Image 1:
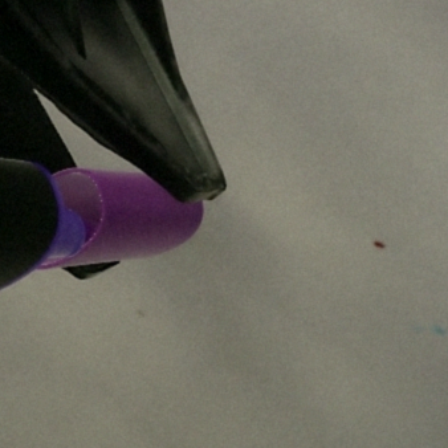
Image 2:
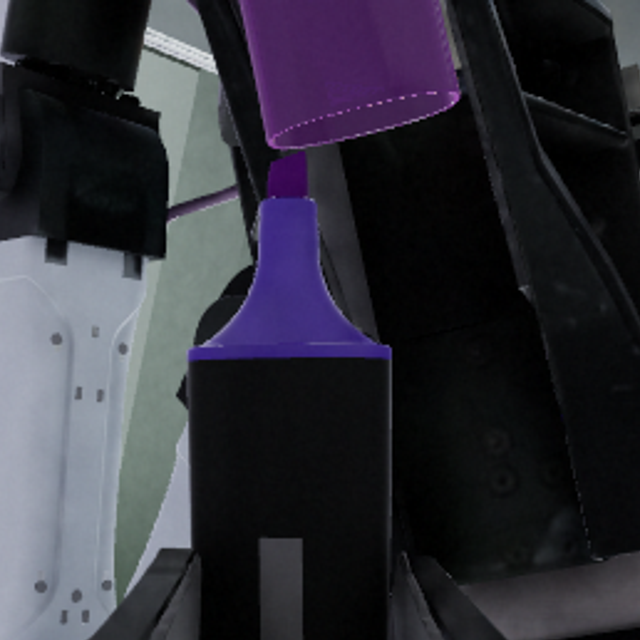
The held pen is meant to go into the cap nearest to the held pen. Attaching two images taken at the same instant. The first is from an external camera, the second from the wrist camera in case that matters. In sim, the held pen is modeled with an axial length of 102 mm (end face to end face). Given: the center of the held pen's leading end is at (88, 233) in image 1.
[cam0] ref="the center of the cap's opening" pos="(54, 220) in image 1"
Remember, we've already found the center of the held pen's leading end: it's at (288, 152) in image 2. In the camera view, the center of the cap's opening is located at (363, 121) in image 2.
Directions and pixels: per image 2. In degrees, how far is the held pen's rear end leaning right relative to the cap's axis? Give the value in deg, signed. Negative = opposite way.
-11.9
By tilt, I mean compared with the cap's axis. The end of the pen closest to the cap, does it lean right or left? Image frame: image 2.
It leans right.
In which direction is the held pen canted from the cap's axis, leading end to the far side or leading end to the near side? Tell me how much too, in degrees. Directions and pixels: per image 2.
far side, 1.8°
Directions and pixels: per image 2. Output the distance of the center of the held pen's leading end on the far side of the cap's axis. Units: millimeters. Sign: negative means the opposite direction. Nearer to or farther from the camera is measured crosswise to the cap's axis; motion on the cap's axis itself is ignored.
-6
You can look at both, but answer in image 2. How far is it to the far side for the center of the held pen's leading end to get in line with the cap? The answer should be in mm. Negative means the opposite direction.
6
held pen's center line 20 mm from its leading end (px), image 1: (15, 233)
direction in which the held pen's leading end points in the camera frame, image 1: [0.48, 0.04, 0.88]
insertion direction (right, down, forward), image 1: [0.65, 0.00, 0.76]
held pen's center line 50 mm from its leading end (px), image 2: (290, 526)
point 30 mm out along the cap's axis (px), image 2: (408, 336)
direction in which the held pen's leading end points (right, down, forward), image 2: [-0.01, -1.00, -0.07]
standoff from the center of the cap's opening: 3 mm
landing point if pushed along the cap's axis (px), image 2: (284, 129)
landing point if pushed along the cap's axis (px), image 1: (100, 233)
